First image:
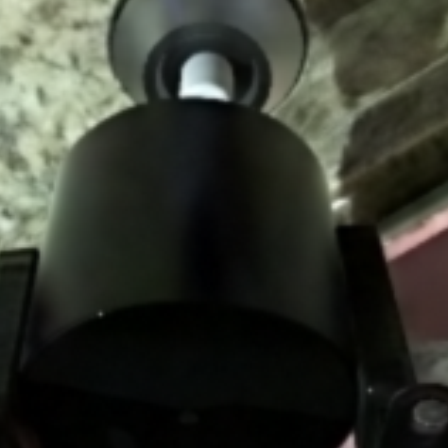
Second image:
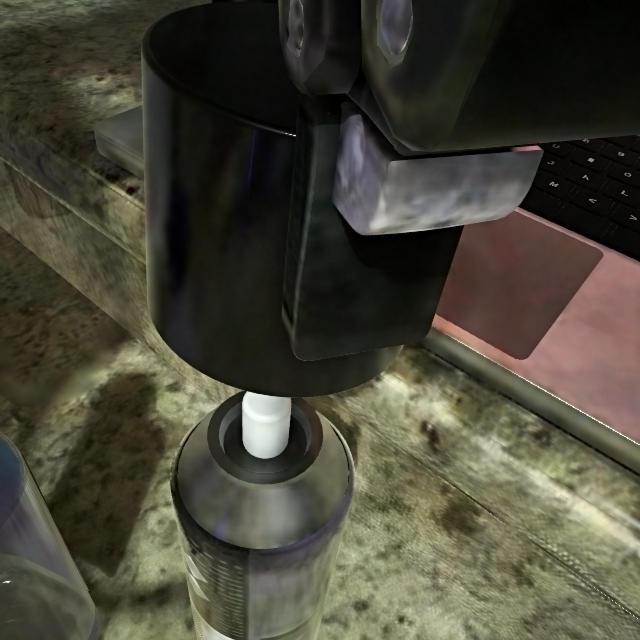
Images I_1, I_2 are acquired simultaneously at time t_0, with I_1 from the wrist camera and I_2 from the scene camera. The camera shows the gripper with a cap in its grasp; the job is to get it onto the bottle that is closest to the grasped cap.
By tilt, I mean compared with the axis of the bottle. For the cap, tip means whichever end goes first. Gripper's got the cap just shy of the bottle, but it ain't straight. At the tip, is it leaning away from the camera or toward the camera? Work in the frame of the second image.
Toward
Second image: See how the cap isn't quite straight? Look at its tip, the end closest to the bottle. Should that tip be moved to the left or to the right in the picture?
Right
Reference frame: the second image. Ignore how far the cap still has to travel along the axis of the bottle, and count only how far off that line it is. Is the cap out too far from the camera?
No
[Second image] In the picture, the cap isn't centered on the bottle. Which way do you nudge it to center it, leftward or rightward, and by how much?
Leftward, 2 mm
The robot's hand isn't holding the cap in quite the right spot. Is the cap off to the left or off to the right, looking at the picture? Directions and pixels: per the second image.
It's off to the right.
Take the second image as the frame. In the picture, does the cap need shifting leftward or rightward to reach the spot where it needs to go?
It needs shifting leftward.
